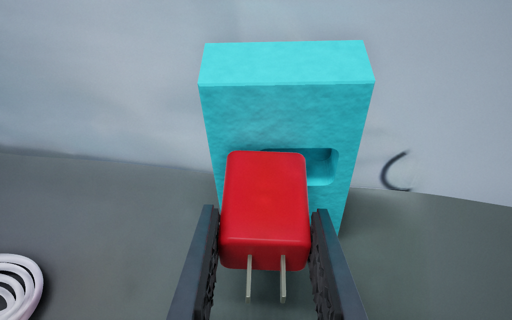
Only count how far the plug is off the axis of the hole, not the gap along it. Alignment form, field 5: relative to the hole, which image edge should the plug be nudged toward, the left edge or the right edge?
Right edge
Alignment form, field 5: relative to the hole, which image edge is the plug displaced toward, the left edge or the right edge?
Left edge
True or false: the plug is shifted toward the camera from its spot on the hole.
True
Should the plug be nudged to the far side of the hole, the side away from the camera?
Yes
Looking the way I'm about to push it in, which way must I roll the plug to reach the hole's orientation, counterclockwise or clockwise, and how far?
Counterclockwise, 3°.
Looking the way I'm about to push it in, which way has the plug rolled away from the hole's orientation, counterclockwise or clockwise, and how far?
Clockwise, 3°.
